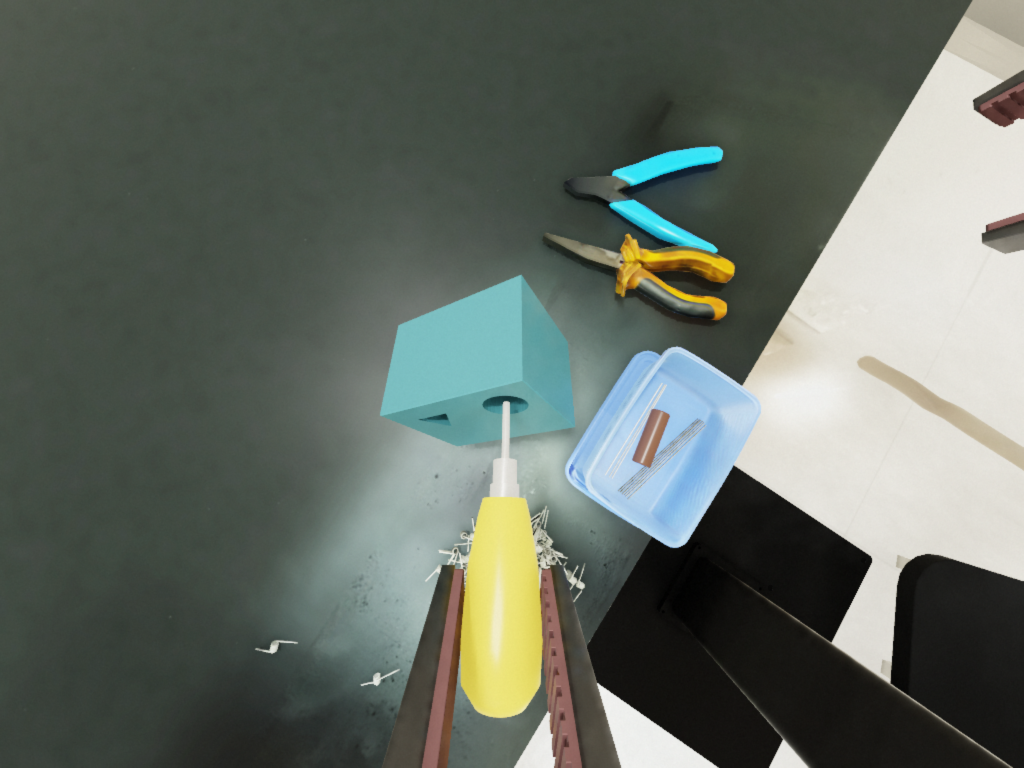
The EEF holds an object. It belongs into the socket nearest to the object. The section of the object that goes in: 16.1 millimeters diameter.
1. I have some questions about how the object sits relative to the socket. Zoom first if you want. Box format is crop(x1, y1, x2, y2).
crop(430, 300, 670, 540)
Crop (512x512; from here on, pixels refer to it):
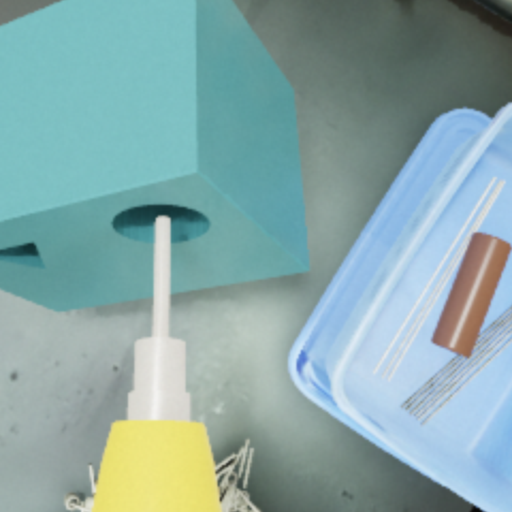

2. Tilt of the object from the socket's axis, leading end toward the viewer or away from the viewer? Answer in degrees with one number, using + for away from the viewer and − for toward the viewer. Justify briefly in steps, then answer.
If it were straight, the object would be seen about 66° from end-on
It's seen about 69° from end-on
Its back end leans 69 - 66 = 3° away from the viewer, so its leading end points toward the viewer
Final answer: -3

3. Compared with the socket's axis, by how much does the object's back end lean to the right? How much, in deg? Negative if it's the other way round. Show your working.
Leading end at [163, 219]
30 mm back along its center line: [159, 376]
If it were straight, that would be at [160, 375]
The difference has a component of 1.1 px to the left
At about 5.64 px/mm, that's 1.1 / 5.64 = 0.2 mm
Its back end leans asin(0.2 / 30) = 0° that way
Final answer: 0

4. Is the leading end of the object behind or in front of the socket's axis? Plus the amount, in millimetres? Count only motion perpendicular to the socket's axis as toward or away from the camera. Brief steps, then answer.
Leading end at [163, 219], socket at [161, 225]
Gap along the axis ≈ 2.1 mm
Pushed straight in, it lands at [163, 209]
Its miss has a component of 15.7 px toward the viewer
Scale that way ≈ 1.99 px/mm
Offset = 15.7 / 1.99 = 7.9 mm
Final answer: 7.9 mm in front
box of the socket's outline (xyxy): [112, 204, 210, 243]
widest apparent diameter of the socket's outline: 98 px
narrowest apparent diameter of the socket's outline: 39 px
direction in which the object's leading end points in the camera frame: [0.01, -0.91, 0.41]
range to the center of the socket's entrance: 14.1 cm
